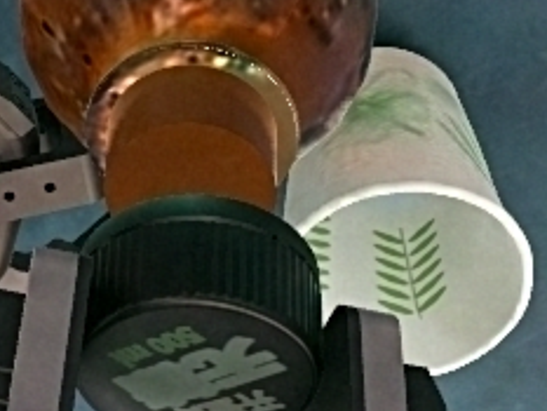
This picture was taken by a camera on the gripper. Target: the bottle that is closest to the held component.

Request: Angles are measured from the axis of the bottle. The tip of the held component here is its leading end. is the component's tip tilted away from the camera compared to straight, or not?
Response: no
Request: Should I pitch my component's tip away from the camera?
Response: Yes.
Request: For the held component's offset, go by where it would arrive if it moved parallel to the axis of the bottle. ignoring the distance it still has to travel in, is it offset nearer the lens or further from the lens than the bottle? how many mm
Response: nearer the lens, 6 mm
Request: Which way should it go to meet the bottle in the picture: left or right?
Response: Left
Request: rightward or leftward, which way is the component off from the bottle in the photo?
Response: rightward
